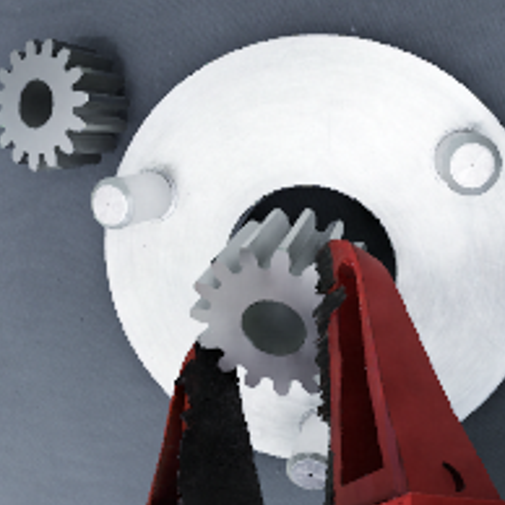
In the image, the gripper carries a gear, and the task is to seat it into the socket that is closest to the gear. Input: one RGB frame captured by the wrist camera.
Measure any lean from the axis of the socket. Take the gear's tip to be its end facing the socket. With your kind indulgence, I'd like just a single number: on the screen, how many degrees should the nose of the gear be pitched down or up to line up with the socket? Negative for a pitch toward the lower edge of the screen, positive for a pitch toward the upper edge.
-11°
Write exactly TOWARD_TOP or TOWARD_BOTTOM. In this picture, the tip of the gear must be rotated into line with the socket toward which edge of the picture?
TOWARD_BOTTOM
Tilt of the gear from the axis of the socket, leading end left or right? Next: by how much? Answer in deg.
right, 2°
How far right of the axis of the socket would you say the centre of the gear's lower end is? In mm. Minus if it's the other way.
-0.3
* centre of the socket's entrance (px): [308, 271]
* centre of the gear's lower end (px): [300, 279]
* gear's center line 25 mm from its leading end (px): [273, 328]
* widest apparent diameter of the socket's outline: 173 px
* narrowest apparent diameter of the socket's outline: 162 px
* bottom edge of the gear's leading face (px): [303, 342]
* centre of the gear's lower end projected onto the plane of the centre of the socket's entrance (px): [307, 270]
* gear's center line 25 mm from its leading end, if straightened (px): [277, 309]
